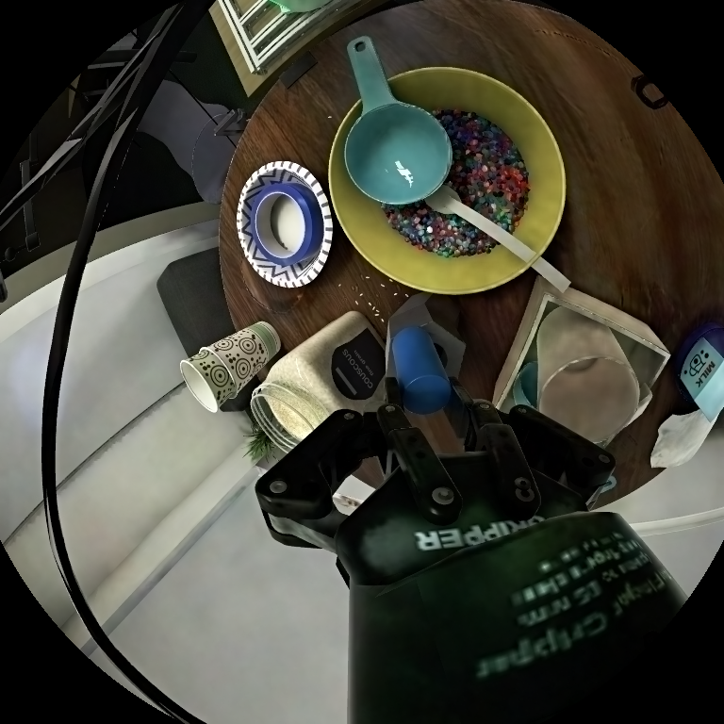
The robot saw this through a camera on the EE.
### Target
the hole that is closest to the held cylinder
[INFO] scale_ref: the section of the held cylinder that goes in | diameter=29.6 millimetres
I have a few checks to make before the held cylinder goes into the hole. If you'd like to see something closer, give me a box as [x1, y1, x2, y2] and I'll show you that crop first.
[330, 260, 480, 410]
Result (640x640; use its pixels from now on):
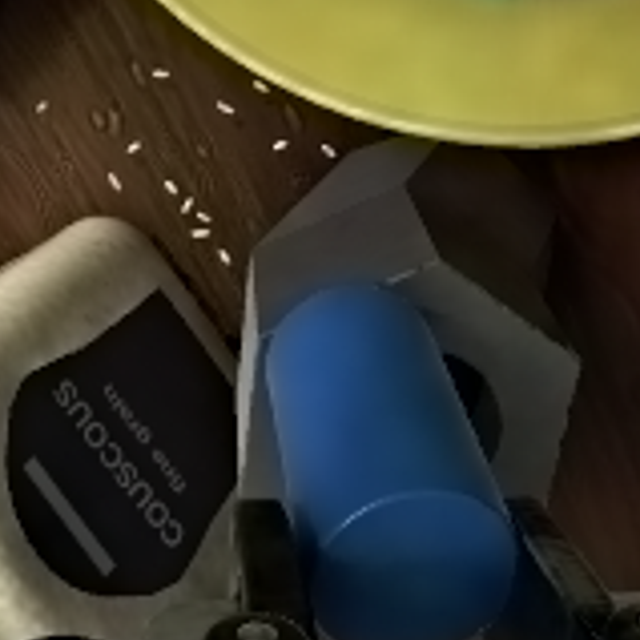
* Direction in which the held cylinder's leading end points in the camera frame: [0.00, -0.54, 0.84]
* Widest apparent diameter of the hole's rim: 188 px
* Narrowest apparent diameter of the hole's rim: 162 px
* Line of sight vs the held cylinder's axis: 31.0°
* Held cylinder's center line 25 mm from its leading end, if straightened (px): (366, 431)

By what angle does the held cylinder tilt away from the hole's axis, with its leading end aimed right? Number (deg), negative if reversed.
-2.2

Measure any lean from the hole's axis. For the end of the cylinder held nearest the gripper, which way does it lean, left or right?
right

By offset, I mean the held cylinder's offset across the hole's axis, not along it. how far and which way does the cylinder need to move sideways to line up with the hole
7 mm right

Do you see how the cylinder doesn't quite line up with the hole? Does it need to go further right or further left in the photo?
It needs to go further right.

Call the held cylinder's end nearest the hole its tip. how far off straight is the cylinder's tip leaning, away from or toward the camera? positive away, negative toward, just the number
-4.1°

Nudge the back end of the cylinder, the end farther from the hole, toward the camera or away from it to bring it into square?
Toward the camera

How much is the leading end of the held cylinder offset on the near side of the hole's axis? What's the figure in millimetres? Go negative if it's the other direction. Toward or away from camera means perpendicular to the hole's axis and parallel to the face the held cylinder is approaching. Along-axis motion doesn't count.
19

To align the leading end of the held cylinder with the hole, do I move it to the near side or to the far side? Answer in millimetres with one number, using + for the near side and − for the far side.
-19
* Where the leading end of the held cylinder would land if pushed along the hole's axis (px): (349, 355)
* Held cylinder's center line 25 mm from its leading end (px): (374, 439)
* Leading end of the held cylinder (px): (350, 360)
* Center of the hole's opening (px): (409, 434)
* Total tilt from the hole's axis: 4.6°
